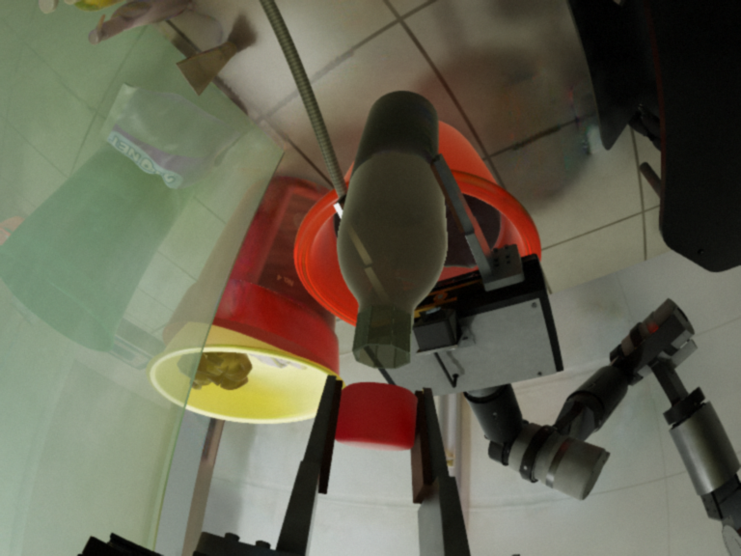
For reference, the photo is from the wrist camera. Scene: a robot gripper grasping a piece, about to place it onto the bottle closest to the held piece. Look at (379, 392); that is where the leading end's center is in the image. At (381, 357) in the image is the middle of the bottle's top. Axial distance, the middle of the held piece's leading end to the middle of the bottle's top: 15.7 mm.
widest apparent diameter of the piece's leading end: 74 px
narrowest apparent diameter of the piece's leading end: 19 px
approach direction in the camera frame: [0.09, -0.77, 0.63]
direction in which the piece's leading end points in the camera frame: [0.11, -0.83, 0.55]
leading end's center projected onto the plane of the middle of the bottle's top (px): (382, 358)
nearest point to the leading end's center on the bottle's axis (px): (378, 391)
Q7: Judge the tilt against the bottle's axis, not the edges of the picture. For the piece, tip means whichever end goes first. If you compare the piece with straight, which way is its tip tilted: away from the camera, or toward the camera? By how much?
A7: Toward the camera, 5 degrees
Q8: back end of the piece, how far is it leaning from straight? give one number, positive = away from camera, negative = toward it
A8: +5°
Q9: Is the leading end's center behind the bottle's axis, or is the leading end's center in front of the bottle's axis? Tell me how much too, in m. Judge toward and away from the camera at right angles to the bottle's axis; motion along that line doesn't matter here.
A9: behind, 0.0006 m
